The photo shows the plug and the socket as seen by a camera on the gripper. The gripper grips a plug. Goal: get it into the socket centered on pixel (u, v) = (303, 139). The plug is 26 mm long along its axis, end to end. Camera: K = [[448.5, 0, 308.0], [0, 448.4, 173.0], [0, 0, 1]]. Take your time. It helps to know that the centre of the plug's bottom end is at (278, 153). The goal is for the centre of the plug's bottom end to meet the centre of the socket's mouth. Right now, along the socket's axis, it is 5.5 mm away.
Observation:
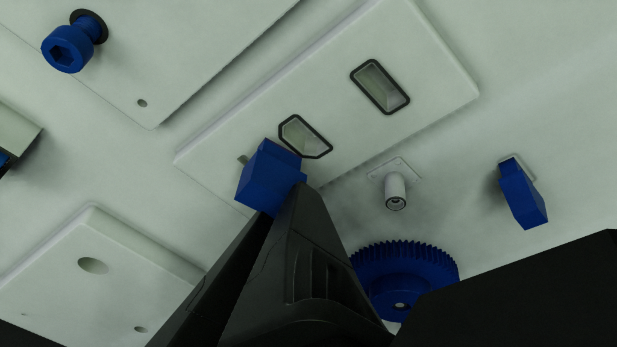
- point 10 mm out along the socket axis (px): (301, 157)
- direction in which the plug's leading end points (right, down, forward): [0.09, -0.69, 0.72]
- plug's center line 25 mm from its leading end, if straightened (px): (268, 201)
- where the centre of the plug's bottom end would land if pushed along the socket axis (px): (280, 144)
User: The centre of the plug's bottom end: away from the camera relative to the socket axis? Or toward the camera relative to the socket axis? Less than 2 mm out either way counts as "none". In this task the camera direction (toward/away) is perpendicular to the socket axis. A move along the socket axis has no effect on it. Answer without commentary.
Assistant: away
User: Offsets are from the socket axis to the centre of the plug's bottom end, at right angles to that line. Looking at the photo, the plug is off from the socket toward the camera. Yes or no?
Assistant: No
